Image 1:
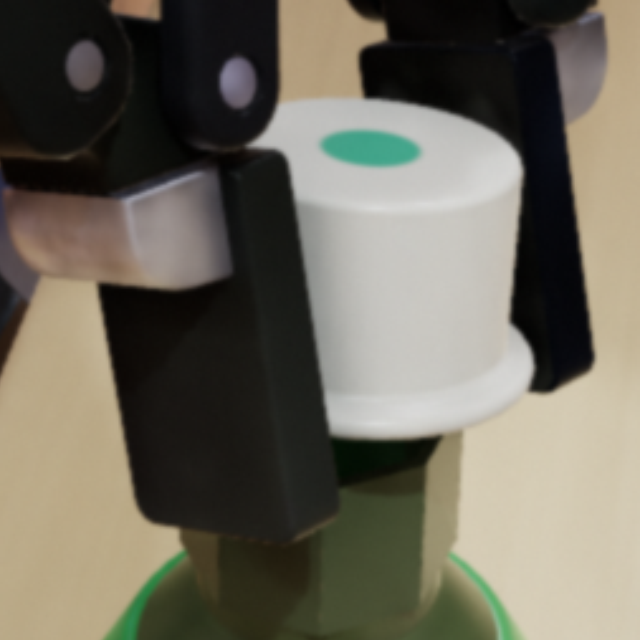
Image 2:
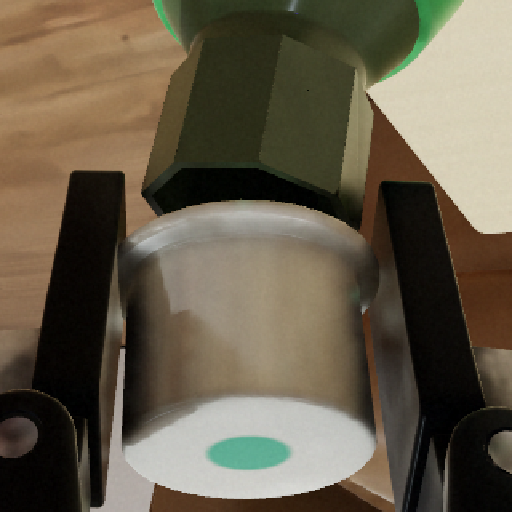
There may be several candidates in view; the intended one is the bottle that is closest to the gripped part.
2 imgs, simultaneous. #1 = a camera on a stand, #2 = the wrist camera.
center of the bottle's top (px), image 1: (321, 398)
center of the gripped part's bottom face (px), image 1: (354, 363)
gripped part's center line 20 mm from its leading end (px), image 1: (369, 180)
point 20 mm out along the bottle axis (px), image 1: (324, 242)
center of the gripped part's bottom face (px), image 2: (241, 275)
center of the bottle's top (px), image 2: (248, 215)
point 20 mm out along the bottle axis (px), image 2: (220, 362)
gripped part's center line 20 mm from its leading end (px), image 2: (248, 424)
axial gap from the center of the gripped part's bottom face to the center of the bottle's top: 7 mm
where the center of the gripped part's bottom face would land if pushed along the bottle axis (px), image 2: (250, 229)
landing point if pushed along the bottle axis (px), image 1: (353, 413)
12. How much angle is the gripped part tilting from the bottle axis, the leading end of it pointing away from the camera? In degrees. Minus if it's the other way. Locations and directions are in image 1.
-14
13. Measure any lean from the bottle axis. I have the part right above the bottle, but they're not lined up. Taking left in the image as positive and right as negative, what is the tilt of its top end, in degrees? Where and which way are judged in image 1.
-3°
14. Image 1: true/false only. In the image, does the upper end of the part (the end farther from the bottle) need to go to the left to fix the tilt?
true
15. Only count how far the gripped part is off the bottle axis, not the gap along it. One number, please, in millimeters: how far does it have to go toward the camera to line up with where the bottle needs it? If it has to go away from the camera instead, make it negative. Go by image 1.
-2 mm
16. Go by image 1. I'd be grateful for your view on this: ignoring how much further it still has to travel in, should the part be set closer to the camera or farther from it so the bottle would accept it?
farther
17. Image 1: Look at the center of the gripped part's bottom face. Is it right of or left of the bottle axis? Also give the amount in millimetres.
right, 3 mm
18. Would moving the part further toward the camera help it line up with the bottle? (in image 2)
Yes
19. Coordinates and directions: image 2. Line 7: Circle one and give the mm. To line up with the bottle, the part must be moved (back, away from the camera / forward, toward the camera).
Forward, toward the camera, 4 mm
